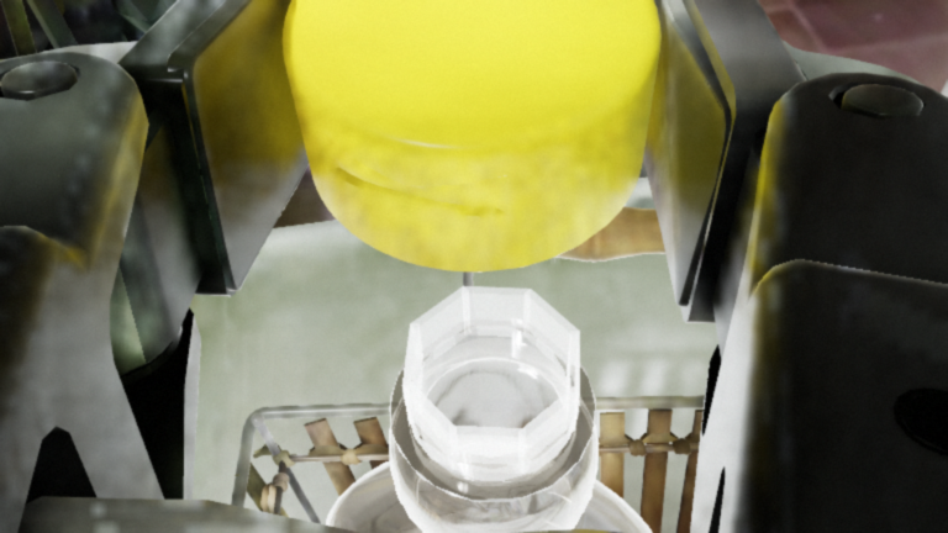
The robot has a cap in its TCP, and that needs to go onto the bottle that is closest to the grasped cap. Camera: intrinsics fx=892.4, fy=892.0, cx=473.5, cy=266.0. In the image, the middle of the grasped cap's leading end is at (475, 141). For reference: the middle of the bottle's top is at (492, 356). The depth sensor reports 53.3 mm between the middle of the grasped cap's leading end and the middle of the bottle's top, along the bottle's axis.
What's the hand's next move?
Shift the cap 2 mm right and 7 mm away from the camera. Then push it straight on.

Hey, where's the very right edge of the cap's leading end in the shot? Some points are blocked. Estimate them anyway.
(643, 137)

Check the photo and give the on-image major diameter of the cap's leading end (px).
332 px

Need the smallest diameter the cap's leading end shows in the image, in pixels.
239 px

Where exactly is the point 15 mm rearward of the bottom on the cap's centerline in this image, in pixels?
(470, 22)

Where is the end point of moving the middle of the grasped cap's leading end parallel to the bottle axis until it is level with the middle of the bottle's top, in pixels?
(479, 398)

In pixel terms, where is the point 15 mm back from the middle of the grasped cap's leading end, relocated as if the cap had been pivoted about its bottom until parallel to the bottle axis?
(473, 20)
